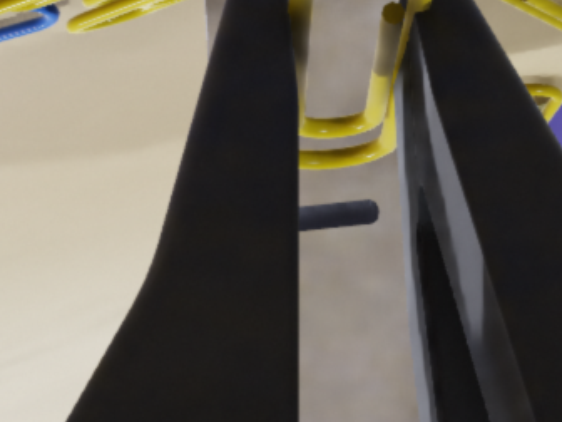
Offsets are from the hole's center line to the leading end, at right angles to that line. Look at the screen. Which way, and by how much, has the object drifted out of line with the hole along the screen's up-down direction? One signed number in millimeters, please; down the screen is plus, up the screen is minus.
+5 mm
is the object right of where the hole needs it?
yes
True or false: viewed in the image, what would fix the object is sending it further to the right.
False
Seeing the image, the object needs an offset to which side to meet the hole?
The left
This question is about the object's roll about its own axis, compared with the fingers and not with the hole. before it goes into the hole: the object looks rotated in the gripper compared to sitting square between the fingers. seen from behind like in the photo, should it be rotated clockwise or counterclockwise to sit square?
clockwise
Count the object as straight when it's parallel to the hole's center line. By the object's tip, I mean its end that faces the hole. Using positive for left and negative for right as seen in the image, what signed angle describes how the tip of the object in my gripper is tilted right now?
5°
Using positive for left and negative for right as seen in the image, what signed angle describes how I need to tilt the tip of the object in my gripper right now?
-5°
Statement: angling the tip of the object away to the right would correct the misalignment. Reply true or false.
true
